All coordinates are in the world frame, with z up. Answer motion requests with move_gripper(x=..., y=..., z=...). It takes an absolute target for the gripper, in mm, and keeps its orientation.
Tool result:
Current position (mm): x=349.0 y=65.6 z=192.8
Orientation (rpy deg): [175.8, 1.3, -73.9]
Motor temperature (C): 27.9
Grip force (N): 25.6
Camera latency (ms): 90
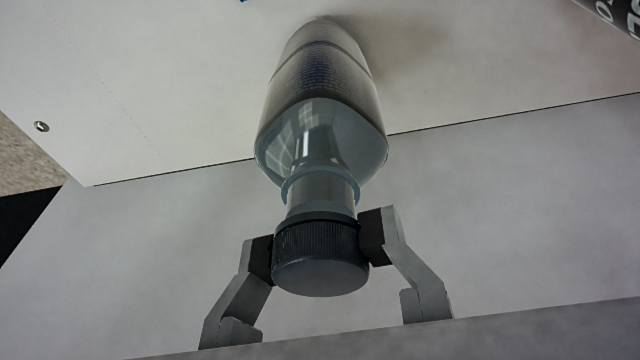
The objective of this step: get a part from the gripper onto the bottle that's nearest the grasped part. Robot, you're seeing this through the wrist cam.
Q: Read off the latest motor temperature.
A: 27.9 C
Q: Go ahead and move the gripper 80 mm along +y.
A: move_gripper(x=349.0, y=145.6, z=192.8)
